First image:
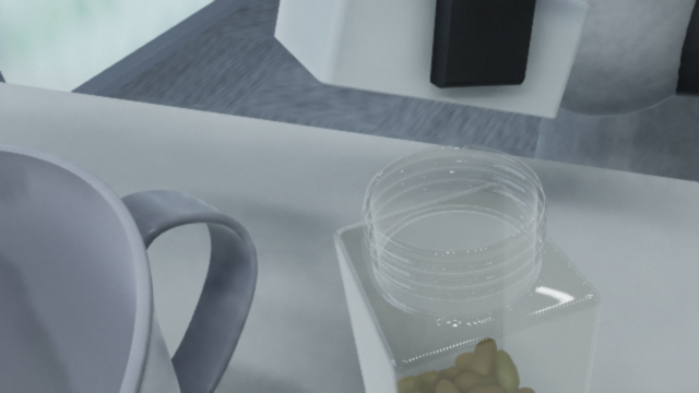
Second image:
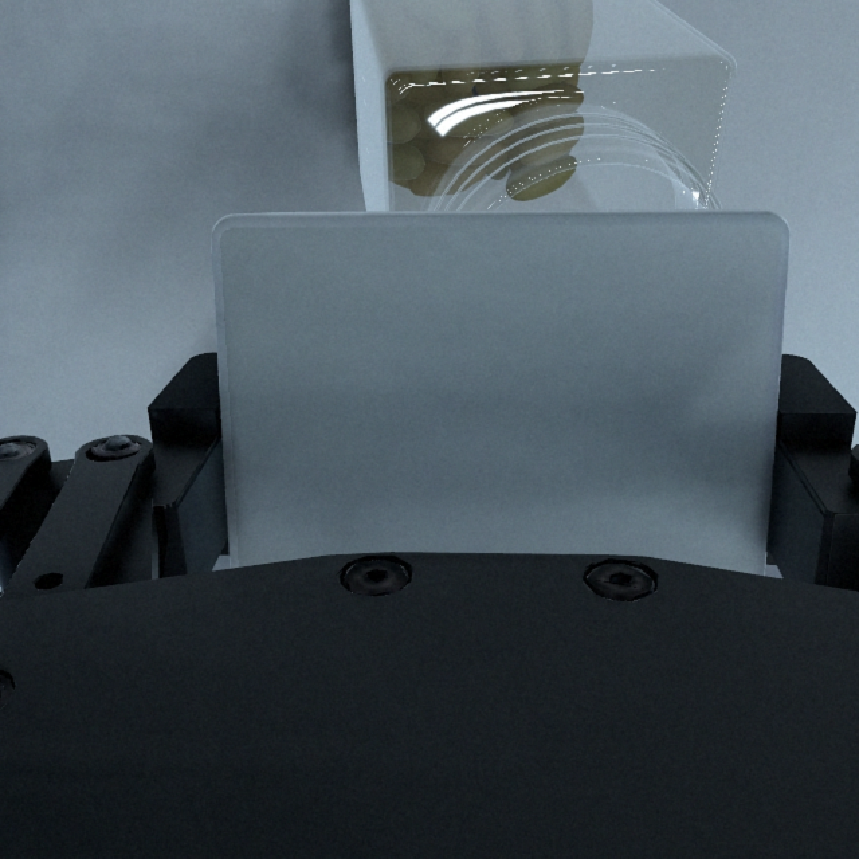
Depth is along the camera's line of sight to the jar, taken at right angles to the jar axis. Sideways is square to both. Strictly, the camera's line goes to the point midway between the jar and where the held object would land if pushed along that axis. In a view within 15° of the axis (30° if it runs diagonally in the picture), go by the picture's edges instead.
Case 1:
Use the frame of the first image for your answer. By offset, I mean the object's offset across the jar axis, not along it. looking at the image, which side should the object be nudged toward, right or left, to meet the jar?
right

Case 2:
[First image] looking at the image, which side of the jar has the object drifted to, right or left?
left

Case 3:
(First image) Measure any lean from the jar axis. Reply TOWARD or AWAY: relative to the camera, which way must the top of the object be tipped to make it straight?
TOWARD

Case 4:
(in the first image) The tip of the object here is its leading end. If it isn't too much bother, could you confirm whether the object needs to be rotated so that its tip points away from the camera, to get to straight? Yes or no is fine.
Yes

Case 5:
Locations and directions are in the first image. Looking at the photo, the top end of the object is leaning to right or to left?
right

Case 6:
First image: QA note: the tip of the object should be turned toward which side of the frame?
Right

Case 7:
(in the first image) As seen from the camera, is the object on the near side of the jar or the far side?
far

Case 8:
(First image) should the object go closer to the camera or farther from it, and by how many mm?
closer to the camera, 16.6 mm

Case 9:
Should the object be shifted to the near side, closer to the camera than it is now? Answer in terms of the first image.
Yes
